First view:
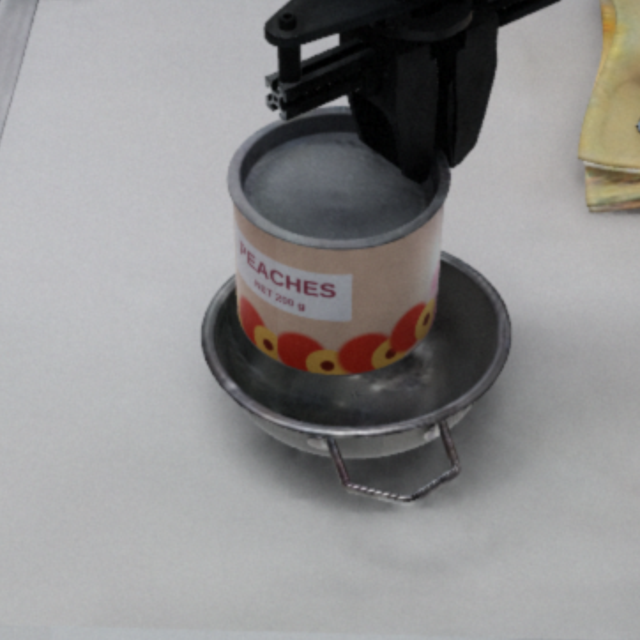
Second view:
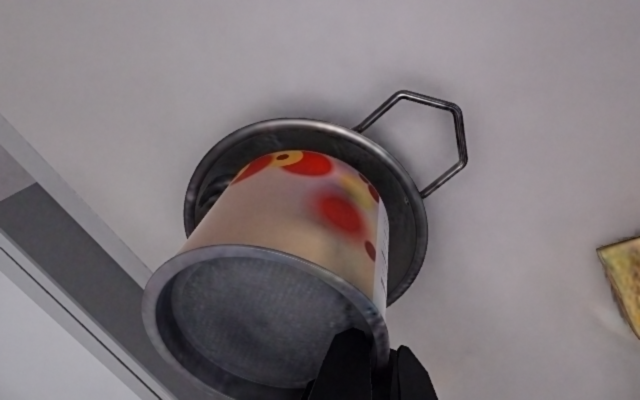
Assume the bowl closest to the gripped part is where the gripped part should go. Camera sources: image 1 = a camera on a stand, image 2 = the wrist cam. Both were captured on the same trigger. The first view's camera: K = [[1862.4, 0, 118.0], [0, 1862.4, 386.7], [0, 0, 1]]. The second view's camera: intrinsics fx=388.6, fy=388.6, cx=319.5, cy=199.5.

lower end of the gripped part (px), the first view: [336, 306]
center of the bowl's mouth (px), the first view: [354, 328]
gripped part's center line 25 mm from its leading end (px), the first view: [337, 248]
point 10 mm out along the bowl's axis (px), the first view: [354, 304]
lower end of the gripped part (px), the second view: [304, 225]
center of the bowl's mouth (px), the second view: [301, 238]
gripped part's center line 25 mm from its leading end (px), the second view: [289, 269]
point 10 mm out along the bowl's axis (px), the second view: [296, 253]
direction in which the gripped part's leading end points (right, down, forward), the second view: [0.17, -0.52, 0.84]
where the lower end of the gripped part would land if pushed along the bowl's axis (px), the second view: [306, 220]
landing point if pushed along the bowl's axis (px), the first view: [336, 314]
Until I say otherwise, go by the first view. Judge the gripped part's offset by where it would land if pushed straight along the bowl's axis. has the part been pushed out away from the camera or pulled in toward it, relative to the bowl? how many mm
pushed out away from the camera, 7 mm
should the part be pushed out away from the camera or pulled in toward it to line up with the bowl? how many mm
pulled in toward the camera, 7 mm
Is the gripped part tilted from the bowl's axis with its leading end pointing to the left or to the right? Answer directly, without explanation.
left
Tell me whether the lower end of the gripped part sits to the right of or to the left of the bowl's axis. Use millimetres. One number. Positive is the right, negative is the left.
-6
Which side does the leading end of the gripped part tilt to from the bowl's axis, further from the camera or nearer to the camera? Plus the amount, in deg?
4° further
